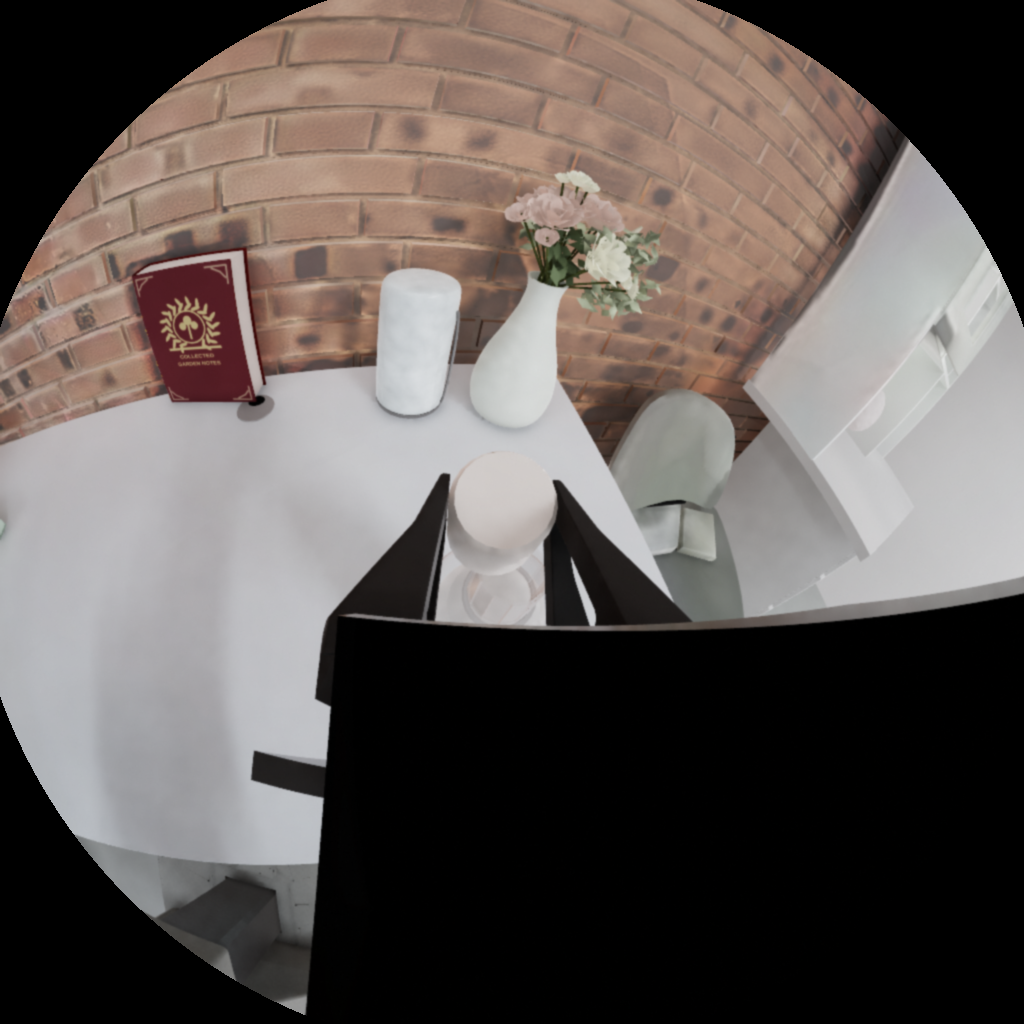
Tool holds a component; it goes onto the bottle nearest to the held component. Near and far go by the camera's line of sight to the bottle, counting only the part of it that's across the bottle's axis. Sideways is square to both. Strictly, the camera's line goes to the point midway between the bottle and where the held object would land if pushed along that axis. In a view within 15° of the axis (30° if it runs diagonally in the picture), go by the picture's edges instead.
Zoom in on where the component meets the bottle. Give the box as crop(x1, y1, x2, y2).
crop(350, 420, 600, 670)
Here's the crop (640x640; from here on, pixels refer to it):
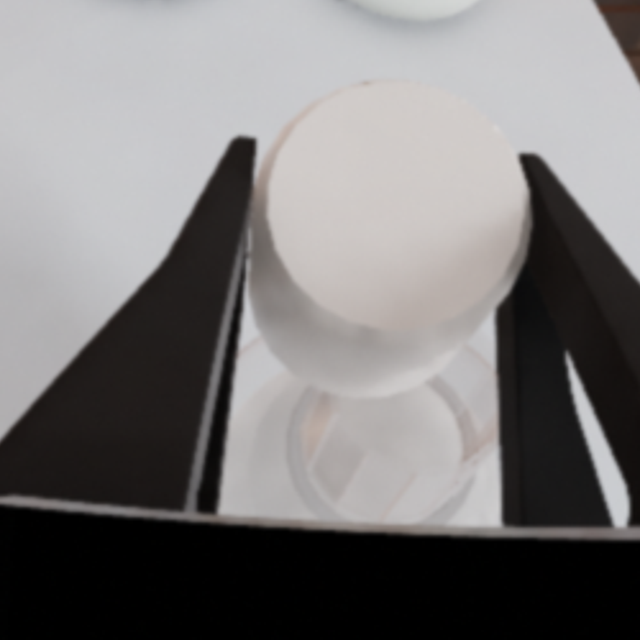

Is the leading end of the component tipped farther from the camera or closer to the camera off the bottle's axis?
farther

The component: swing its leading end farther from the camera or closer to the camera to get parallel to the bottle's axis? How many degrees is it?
closer, 14°

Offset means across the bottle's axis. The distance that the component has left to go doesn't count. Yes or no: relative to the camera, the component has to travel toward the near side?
Yes

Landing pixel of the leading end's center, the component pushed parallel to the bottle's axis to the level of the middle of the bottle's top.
(346, 327)

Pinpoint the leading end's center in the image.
(367, 276)

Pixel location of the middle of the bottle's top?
(422, 384)
